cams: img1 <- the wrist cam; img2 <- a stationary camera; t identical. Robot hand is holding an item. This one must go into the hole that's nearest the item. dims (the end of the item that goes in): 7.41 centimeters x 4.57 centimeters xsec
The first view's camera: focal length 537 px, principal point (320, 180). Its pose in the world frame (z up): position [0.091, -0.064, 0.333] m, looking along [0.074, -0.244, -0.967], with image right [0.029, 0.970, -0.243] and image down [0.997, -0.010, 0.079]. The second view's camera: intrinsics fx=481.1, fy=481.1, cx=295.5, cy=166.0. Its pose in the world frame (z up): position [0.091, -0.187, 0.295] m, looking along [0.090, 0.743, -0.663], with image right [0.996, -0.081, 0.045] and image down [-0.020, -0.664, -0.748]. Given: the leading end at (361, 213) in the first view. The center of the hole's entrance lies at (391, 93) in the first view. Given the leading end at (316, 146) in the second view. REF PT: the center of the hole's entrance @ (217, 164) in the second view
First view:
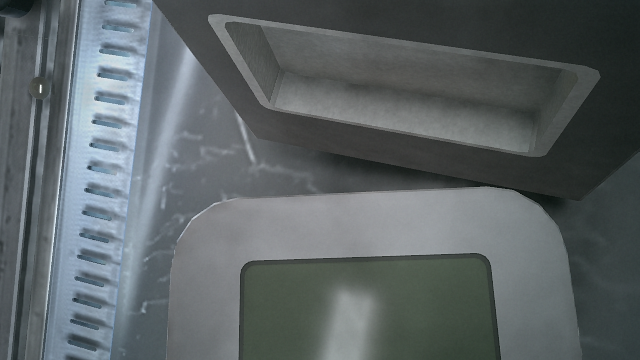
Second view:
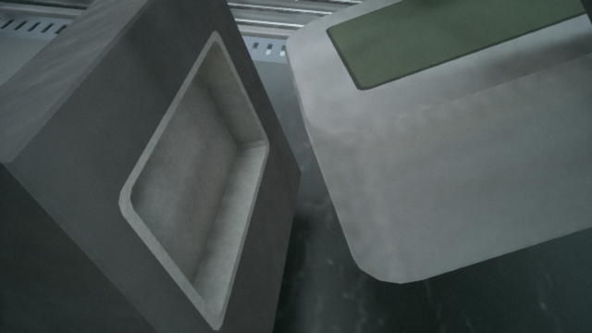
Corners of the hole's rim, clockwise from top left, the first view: (219, 19), (583, 71), (531, 154), (271, 107)
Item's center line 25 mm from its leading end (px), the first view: (366, 325)
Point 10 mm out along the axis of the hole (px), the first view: (382, 131)
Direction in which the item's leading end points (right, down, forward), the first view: [-0.02, -0.96, 0.27]
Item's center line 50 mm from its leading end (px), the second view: (492, 86)
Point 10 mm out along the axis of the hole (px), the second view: (247, 158)
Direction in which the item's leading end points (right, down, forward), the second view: [-0.94, 0.32, 0.08]
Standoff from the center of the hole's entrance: 31 mm
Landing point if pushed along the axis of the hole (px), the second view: (217, 165)
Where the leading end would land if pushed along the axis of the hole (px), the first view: (391, 93)
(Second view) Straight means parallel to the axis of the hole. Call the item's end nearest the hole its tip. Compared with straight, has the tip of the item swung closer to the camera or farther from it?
closer
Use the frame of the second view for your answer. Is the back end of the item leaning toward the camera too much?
No
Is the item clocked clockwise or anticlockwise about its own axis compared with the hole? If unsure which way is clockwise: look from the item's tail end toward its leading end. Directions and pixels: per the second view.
Clockwise
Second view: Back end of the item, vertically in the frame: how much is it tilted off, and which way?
8°, up
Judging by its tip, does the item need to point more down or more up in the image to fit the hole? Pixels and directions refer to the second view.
up
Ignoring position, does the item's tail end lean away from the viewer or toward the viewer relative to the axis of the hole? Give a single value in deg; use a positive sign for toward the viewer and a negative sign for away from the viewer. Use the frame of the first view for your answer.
1
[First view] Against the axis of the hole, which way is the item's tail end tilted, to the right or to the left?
Right
